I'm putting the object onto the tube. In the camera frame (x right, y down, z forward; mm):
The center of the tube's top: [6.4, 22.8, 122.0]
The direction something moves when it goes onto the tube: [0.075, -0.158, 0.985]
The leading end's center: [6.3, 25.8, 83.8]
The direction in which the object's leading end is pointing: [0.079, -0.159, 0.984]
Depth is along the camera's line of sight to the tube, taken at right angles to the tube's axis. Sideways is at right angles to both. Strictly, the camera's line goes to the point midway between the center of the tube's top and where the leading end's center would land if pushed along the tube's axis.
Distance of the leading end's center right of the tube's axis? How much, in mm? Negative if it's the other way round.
2.8
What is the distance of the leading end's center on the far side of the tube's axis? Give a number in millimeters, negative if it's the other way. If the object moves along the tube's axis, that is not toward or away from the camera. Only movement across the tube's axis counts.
-3.1
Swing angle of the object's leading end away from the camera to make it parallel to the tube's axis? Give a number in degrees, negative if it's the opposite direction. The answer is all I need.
0
